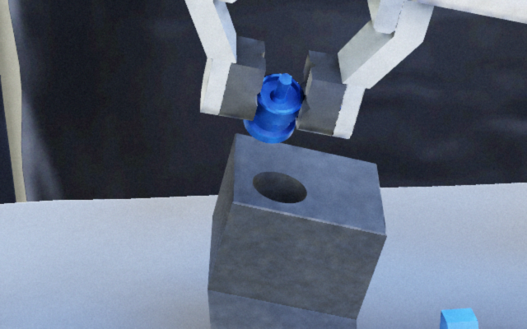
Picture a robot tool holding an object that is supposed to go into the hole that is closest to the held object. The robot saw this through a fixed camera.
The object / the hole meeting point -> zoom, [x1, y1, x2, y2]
[130, 0, 390, 260]
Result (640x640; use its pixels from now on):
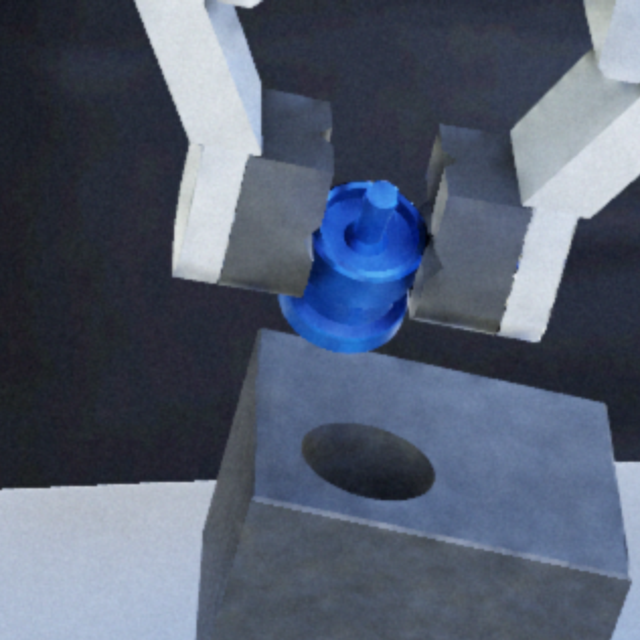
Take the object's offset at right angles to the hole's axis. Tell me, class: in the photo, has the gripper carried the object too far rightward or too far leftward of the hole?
It has carried it too far leftward.
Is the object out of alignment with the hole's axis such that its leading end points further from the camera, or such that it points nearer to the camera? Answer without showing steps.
Further
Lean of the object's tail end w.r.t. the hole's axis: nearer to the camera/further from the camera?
Nearer
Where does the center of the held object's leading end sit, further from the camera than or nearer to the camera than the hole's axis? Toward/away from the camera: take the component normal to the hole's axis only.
Further
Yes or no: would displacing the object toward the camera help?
Yes
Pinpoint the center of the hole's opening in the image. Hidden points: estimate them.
[368, 461]
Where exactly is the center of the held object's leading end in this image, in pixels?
[340, 302]
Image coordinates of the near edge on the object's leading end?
[323, 352]
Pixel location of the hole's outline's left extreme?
[301, 441]
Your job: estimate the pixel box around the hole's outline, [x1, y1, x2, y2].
[301, 422, 434, 500]
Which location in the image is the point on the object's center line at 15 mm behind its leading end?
[368, 229]
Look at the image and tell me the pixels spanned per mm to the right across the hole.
8.6
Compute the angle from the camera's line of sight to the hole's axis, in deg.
59
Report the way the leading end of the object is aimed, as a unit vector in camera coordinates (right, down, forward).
[-0.20, 0.51, 0.84]
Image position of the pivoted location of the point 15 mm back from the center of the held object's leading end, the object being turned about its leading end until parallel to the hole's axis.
[373, 189]
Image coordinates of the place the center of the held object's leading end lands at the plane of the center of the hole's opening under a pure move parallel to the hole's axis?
[305, 423]
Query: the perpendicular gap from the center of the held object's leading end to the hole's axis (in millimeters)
9.3
